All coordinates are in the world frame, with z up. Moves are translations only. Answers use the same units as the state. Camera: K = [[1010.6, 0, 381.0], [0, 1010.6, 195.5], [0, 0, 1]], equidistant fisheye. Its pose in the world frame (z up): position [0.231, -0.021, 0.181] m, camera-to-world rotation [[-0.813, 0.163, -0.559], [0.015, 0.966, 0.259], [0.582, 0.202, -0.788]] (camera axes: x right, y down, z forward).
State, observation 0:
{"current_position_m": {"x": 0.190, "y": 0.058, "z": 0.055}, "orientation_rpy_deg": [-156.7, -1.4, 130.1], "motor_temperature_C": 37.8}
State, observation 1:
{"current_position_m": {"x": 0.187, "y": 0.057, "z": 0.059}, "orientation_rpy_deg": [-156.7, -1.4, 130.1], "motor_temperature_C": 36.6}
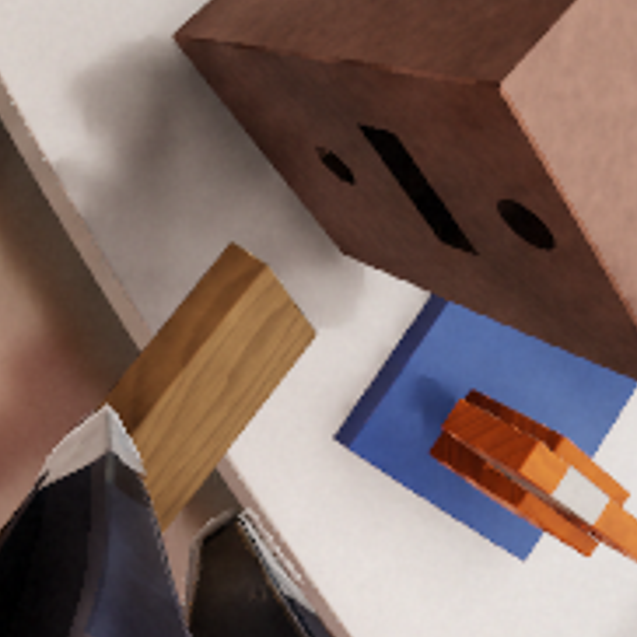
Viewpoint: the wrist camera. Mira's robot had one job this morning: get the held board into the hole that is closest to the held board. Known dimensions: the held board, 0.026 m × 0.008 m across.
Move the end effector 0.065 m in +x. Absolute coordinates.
{"x": 0.252, "y": 0.057, "z": 0.059}
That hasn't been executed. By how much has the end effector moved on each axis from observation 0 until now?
{"x": -0.003, "y": -0.001, "z": 0.004}
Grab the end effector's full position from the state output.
{"x": 0.187, "y": 0.057, "z": 0.059}
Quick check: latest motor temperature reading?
36.6 C
